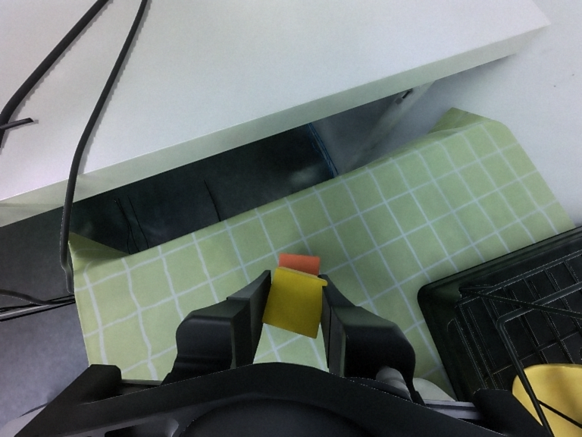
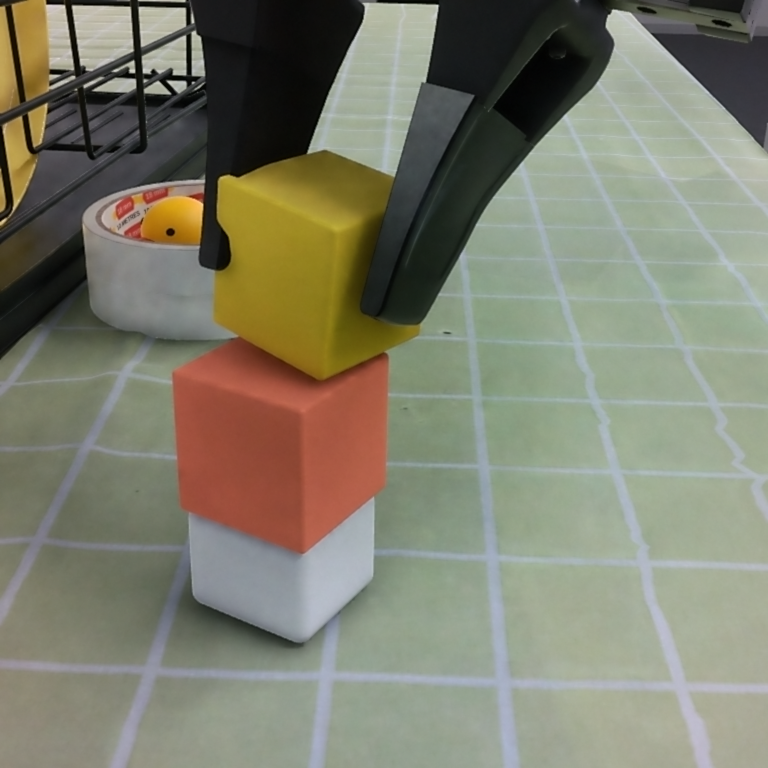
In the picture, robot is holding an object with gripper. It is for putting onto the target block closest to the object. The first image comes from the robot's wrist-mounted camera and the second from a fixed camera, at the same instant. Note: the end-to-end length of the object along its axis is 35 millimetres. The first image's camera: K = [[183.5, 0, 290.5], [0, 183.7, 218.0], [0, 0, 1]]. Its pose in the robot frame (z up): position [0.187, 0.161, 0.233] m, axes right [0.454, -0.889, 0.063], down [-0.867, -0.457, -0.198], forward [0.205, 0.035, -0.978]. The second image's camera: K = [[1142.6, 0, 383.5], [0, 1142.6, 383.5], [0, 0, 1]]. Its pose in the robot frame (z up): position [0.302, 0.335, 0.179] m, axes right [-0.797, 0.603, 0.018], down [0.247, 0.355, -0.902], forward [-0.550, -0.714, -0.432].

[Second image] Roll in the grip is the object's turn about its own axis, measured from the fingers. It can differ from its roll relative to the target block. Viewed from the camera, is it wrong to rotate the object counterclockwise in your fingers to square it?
No
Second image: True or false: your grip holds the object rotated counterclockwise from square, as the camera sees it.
False
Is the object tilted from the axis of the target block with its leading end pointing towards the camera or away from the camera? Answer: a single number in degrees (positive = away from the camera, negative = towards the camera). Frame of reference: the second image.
5
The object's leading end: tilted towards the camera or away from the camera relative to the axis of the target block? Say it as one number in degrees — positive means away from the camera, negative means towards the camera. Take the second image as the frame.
5
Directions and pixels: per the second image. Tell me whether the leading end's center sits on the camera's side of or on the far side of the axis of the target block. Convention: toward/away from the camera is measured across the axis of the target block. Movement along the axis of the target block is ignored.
far side
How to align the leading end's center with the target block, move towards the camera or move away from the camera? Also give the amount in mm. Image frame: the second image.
towards, 9.6 mm
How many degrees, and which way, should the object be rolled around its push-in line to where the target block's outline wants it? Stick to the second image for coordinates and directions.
9° counterclockwise.
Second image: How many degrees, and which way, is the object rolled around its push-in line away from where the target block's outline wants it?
9° clockwise.
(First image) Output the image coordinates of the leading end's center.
(296, 292)
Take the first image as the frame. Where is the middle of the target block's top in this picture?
(298, 276)
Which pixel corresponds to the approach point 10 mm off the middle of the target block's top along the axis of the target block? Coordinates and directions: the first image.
(299, 277)
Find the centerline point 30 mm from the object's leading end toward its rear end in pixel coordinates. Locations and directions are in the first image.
(295, 300)
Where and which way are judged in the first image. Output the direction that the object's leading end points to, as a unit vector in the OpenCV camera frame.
[0.05, 0.23, 0.97]
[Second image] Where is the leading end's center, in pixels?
(317, 329)
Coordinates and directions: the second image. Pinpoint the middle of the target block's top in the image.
(282, 360)
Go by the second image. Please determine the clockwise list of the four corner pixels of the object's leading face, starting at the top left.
(210, 322), (313, 283), (421, 336), (320, 383)
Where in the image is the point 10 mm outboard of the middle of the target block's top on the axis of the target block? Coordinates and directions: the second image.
(281, 318)
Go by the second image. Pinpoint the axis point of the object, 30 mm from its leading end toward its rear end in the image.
(327, 206)
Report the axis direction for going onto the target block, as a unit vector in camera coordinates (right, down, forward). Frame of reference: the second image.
[-0.02, 0.90, 0.43]
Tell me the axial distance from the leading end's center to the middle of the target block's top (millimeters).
3.2 mm
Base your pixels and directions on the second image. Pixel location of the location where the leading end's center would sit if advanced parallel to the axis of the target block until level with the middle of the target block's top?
(317, 342)
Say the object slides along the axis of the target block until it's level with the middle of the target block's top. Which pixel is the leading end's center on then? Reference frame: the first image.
(296, 292)
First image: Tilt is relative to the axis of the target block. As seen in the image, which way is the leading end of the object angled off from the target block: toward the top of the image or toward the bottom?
bottom
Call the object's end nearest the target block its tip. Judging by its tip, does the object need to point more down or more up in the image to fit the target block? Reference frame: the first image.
up
